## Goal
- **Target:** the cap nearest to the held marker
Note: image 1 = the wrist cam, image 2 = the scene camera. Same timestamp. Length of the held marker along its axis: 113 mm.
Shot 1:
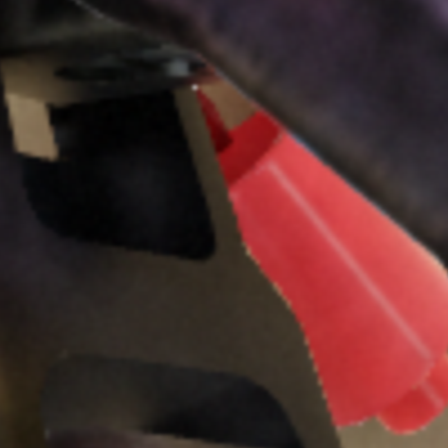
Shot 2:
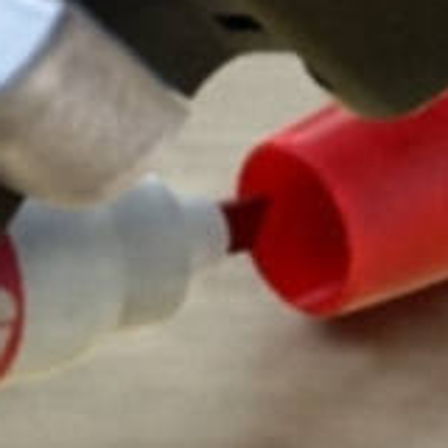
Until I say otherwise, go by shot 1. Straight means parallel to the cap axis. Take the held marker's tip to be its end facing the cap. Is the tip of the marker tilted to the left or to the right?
The tip is tilted to the right.
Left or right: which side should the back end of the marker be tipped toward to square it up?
Right
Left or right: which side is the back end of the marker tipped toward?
Left
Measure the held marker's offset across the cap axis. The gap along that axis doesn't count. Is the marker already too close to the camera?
Yes
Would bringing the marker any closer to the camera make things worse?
Yes
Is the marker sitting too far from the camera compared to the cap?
No
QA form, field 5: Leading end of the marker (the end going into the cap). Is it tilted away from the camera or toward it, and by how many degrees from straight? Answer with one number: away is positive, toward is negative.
9°
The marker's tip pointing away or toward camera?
away
